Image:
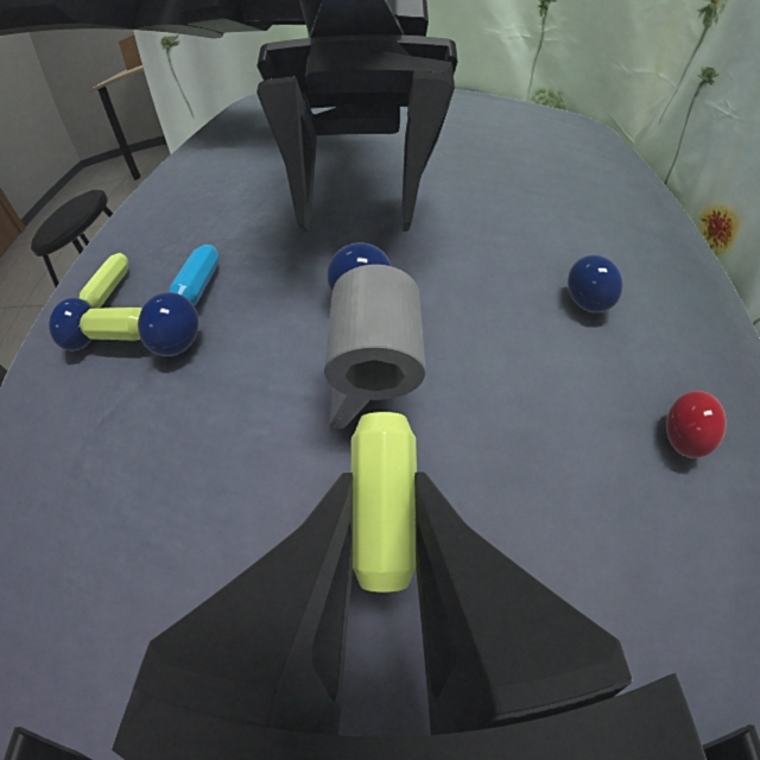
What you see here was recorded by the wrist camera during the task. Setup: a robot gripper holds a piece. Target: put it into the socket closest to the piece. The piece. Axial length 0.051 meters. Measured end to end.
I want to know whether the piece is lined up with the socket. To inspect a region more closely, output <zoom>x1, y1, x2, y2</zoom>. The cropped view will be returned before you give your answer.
<zoom>230, 270, 560, 600</zoom>
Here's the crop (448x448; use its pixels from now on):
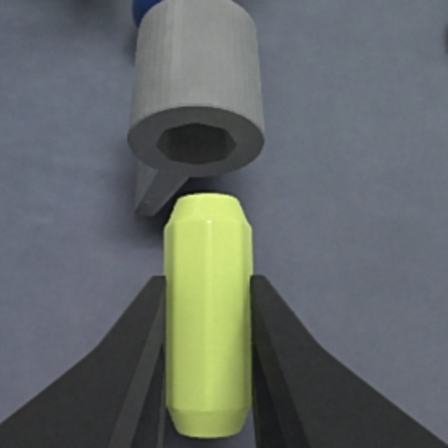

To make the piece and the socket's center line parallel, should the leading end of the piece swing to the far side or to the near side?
Far side

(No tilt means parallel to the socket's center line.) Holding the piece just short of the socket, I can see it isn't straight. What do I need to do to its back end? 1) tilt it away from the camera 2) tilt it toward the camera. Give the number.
2

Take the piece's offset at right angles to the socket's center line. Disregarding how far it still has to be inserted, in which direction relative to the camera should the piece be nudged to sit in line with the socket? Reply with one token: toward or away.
away

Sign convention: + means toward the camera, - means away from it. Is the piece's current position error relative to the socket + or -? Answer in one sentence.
The error is +.

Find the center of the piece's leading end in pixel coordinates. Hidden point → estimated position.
(207, 200)

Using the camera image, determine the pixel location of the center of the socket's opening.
(196, 145)

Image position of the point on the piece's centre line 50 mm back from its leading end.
(209, 425)

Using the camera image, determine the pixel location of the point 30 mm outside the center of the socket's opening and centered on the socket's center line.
(194, 261)

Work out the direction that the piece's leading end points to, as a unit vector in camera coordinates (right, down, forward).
[-0.01, -0.95, 0.32]

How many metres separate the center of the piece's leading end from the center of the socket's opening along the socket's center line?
0.0167 m

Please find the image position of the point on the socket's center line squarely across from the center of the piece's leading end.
(195, 207)

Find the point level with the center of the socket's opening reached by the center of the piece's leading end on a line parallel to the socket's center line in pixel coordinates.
(207, 137)
